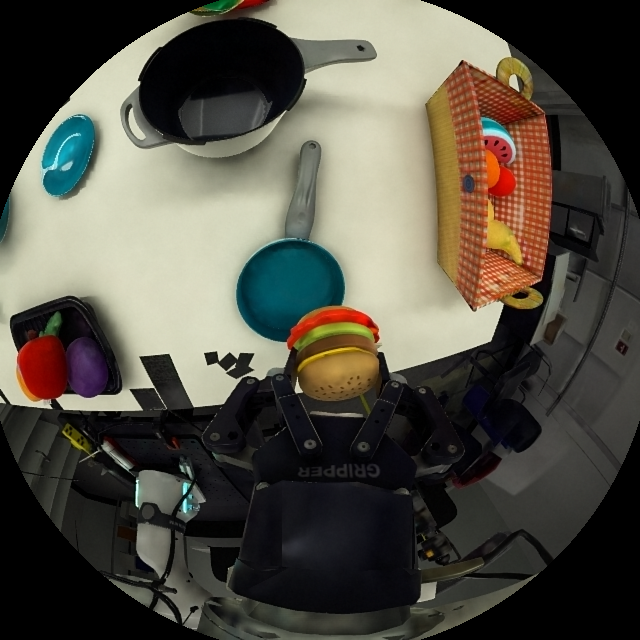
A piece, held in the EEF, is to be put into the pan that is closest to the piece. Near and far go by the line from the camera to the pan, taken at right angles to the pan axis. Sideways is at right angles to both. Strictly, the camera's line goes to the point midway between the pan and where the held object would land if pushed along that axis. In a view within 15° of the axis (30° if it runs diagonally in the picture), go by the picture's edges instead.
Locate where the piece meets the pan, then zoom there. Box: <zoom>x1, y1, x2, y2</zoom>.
<zoom>200, 170, 490, 460</zoom>
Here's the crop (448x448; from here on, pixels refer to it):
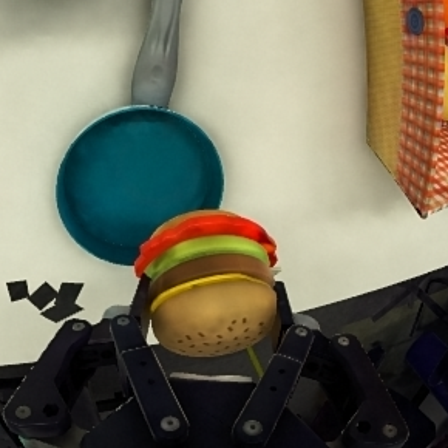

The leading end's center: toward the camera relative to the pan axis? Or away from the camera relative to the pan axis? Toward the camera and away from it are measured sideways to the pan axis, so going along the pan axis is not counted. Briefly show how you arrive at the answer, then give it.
Leading end at (199, 240), pan at (142, 193)
Gap along the axis ≈ 47.2 mm
Pushed straight in, it lands at (180, 206)
Its miss has a component of 28.5 px away from the camera
Scale that way ≈ 1.33 px/mm
Offset = 28.5 / 1.33 = 21.4 mm
So: Away

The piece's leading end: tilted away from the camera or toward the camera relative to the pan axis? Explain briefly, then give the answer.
If it were straight, the piece would be seen about 35° from end-on
It's seen about 56° from end-on
Its tail end leans 56 - 35 = 21° away from the camera, so its leading end points toward the camera
So: Toward

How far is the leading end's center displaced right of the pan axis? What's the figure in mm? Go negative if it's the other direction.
18.8

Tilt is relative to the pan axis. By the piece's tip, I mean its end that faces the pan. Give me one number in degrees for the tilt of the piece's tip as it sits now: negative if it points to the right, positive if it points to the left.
-14°

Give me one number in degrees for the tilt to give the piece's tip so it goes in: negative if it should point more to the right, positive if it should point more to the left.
+14°
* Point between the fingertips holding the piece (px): (212, 286)
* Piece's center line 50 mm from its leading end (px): (215, 320)
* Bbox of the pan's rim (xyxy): [58, 110, 221, 263]
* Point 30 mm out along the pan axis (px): (150, 212)
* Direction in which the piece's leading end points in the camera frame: [-0.14, -0.80, 0.59]
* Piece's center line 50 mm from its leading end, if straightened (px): (230, 293)
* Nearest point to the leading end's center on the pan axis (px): (155, 226)
